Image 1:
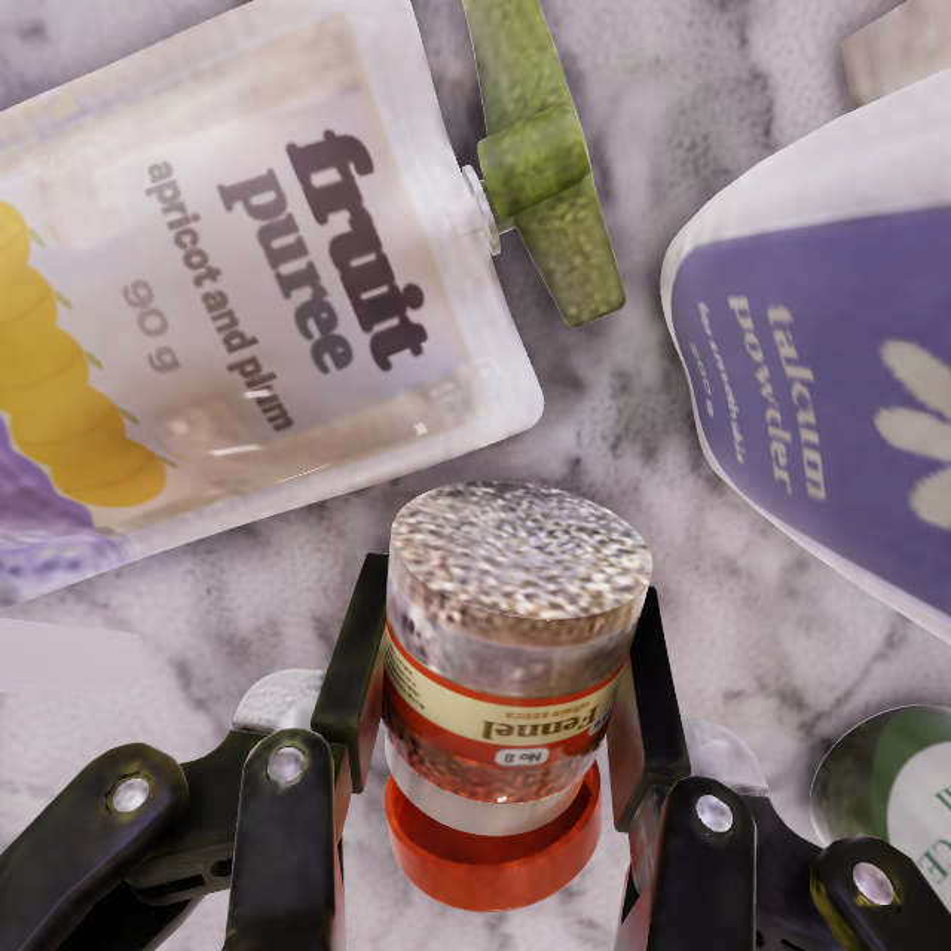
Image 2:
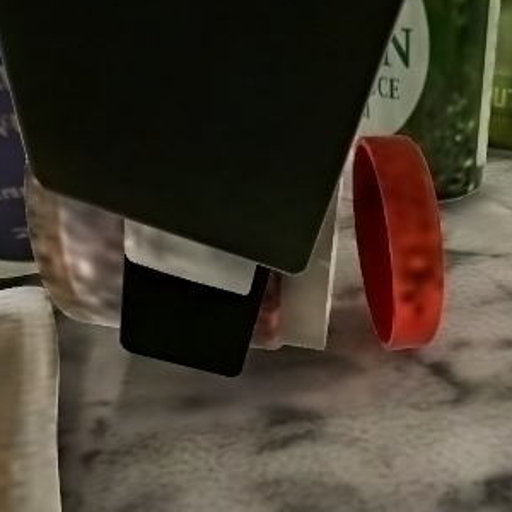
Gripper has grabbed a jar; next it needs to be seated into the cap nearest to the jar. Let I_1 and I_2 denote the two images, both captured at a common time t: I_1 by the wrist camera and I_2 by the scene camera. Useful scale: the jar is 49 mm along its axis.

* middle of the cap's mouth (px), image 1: (491, 777)
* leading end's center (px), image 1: (485, 740)
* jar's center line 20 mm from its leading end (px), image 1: (498, 664)
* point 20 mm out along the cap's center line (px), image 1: (479, 692)
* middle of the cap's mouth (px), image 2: (372, 250)
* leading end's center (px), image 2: (334, 256)
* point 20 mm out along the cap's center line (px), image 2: (277, 258)
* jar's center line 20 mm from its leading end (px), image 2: (236, 239)
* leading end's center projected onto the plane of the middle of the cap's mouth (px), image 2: (372, 253)
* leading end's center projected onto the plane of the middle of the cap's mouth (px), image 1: (490, 774)

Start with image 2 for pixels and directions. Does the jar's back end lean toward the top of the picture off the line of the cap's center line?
yes

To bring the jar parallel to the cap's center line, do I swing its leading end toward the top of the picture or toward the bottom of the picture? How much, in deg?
15° up

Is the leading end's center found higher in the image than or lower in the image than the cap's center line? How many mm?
0.7 mm lower

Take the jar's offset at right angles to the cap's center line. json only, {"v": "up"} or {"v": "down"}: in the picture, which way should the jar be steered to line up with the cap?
{"v": "up"}

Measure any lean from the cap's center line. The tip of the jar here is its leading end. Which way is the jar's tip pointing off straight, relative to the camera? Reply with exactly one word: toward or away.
toward

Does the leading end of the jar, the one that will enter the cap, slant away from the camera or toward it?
toward
